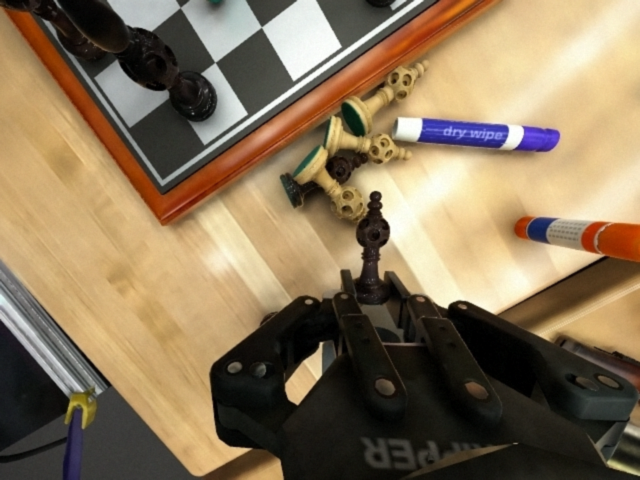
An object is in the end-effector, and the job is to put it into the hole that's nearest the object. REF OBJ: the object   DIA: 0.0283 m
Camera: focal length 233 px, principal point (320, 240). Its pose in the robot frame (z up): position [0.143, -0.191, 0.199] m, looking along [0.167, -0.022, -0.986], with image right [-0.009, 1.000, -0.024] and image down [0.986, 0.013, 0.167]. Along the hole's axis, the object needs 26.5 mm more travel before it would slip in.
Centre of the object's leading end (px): (368, 295)
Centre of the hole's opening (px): (377, 338)
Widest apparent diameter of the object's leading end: 43 px
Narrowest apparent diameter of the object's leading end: 18 px
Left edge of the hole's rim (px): (354, 335)
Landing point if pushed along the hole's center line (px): (366, 331)
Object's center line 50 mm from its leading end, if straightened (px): (371, 221)

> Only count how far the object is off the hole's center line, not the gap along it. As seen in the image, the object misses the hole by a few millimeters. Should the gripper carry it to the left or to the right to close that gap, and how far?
To the right, 7.1 mm

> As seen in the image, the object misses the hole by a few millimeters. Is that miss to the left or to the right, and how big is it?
To the left, 7.1 mm

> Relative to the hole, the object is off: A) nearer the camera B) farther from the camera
B

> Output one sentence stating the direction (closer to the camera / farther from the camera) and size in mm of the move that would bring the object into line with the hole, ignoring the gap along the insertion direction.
Move it 6.3 mm closer to the camera.

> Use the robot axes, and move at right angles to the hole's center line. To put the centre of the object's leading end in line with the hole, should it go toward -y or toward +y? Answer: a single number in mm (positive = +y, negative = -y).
5.6

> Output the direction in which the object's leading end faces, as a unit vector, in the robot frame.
[1.00, 0.00, -0.05]

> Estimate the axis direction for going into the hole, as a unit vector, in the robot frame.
[1.00, 0.00, 0.00]

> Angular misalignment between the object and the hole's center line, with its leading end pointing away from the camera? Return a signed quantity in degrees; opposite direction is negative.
3

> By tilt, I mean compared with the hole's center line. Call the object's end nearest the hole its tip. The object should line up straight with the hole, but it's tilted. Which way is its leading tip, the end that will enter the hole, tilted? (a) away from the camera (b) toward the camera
a

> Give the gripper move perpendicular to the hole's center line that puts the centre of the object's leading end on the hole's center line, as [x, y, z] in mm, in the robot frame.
[0.0, 5.6, 7.7]
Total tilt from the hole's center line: 3 degrees
